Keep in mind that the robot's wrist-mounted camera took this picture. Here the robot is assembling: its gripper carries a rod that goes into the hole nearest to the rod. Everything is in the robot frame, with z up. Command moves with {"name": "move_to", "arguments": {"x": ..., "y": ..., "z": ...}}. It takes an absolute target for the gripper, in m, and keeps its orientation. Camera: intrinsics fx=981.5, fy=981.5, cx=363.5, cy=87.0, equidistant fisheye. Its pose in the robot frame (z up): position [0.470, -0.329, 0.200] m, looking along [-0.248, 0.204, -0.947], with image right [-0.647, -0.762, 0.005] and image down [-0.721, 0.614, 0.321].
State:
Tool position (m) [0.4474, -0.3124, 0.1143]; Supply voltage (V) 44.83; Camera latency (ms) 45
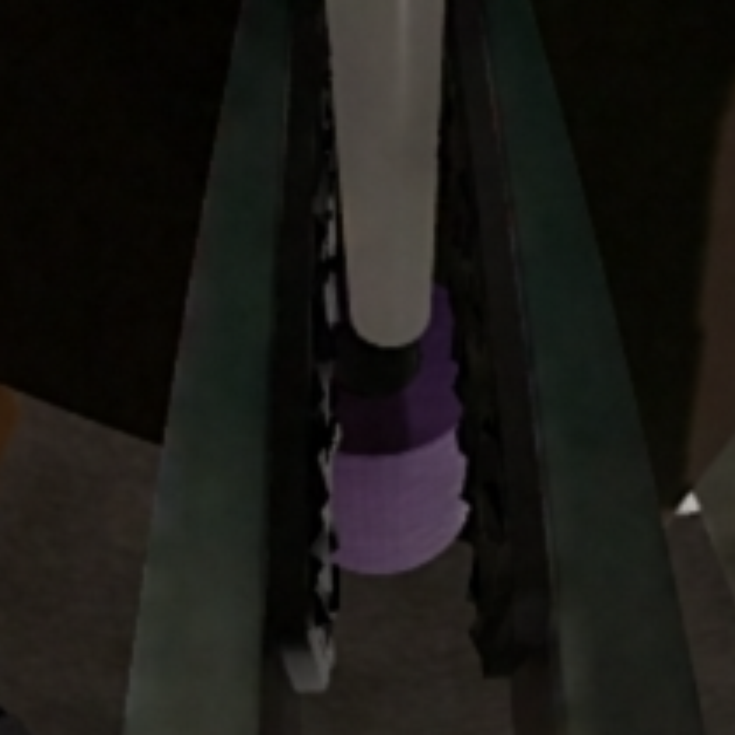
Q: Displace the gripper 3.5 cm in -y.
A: {"name": "move_to", "arguments": {"x": 0.4474, "y": -0.3474, "z": 0.1143}}
